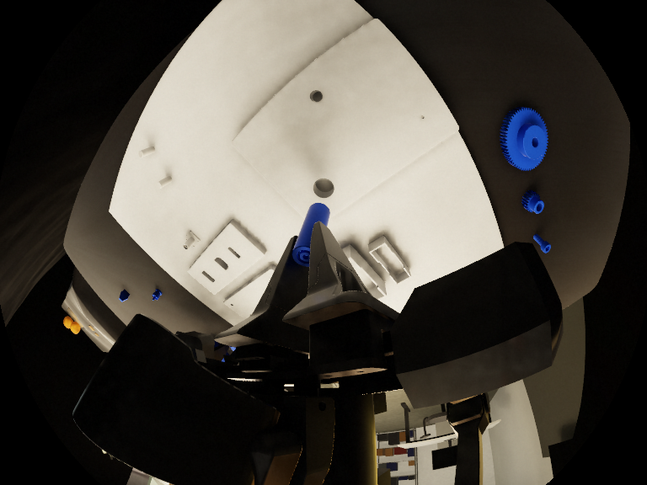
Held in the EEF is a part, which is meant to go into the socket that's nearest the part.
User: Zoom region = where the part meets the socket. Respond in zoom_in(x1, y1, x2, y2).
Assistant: zoom_in(270, 150, 400, 280)
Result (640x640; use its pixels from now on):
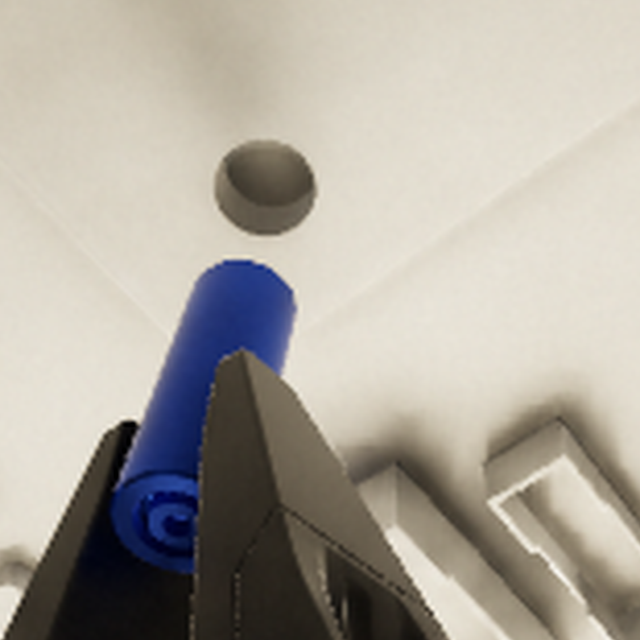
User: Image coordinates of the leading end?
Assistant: (243, 304)
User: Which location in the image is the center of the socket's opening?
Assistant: (264, 188)
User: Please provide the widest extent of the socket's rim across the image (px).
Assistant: 102 px
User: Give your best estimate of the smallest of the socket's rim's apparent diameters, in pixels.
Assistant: 95 px
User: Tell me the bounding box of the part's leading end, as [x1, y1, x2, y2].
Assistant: [190, 257, 297, 349]
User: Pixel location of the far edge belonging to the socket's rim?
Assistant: (252, 234)
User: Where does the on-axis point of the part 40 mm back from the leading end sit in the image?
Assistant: (191, 477)
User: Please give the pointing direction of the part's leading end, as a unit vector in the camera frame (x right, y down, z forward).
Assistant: [0.14, -0.63, 0.76]
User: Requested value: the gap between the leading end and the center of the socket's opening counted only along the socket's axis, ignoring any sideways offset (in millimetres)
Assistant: 22.8 mm
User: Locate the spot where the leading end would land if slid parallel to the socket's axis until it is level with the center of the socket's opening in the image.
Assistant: (258, 245)
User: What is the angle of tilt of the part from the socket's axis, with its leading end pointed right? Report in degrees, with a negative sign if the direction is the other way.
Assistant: 1
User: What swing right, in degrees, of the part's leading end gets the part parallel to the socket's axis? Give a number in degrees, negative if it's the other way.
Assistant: -1
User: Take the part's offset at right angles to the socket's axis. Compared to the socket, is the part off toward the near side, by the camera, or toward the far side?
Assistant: Toward the far side, 10.2 mm.
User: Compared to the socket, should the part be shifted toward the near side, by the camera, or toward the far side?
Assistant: Toward the near side, 10.2 mm.
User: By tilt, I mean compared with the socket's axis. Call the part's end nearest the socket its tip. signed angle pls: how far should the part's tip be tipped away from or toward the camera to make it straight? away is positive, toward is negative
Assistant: +6°
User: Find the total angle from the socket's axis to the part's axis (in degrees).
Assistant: 6°
